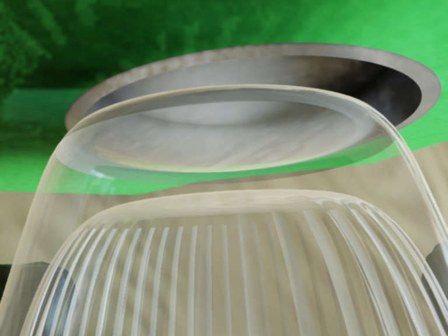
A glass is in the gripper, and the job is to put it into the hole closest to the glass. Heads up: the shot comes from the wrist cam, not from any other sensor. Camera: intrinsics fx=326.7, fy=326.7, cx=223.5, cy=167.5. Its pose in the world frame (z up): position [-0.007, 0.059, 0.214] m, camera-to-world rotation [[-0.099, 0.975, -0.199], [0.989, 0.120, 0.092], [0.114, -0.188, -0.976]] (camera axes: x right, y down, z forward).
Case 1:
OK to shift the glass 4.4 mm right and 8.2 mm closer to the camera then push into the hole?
No. That move goes the wrong way. Move the glass 4.4 mm right and 8.2 mm farther from the camera. Then push it straight in.
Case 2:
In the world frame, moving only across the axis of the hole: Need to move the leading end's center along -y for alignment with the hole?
No
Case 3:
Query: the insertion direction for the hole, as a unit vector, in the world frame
[-0.99, -0.16, 0.00]
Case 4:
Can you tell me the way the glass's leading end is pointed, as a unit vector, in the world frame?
[-0.99, -0.15, -0.01]
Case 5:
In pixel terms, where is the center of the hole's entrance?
[246, 134]
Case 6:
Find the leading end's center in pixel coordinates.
[225, 147]
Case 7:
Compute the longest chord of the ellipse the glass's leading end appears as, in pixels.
326
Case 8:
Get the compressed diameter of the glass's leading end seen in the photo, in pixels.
92
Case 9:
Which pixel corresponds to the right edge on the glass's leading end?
[375, 137]
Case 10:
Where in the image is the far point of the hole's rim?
[245, 163]
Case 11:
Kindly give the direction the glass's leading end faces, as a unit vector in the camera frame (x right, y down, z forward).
[-0.05, -0.98, 0.19]
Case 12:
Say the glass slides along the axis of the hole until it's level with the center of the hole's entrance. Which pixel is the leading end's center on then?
[224, 124]
